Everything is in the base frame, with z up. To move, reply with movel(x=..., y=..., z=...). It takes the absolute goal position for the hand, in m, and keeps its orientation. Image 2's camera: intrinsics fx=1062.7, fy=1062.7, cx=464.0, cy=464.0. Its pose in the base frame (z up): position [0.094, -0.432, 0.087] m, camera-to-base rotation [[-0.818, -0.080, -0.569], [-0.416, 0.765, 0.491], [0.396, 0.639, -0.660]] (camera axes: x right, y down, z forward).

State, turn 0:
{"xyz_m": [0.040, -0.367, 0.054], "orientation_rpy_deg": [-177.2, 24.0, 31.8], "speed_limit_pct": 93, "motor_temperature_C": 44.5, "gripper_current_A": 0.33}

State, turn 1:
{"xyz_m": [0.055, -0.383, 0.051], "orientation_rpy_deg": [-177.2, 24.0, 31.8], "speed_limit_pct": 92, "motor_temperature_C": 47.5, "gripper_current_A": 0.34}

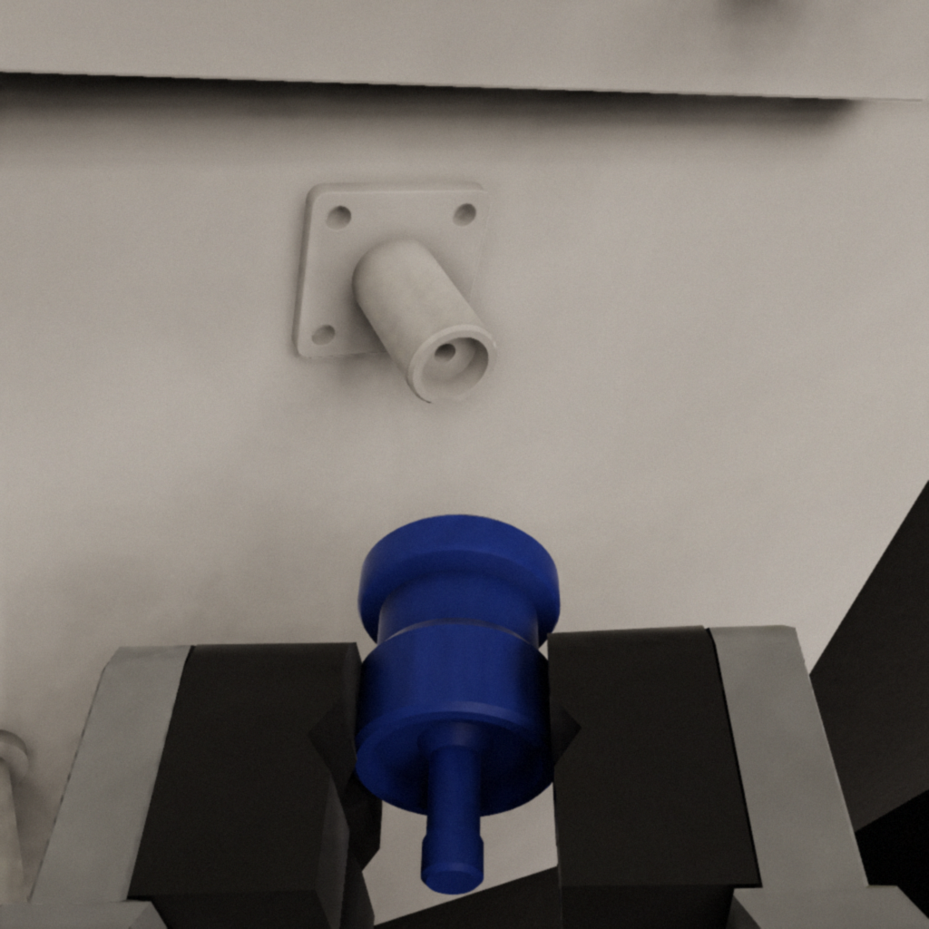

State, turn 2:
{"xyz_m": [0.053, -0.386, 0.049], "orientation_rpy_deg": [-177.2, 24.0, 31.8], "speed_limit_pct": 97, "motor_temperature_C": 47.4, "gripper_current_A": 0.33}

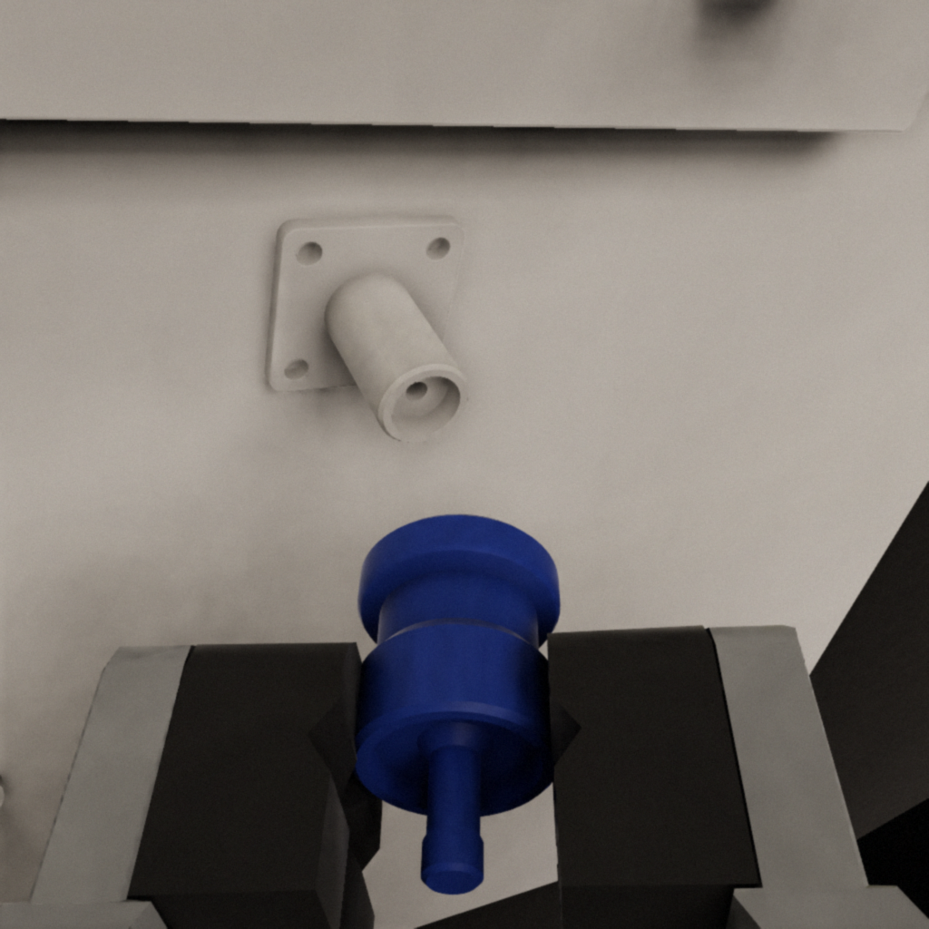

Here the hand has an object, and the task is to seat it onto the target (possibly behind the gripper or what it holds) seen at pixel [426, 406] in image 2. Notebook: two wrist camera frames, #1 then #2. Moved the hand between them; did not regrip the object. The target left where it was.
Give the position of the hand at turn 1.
[0.055, -0.383, 0.051]
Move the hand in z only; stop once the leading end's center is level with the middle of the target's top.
movel(x=0.053, y=-0.386, z=0.031)
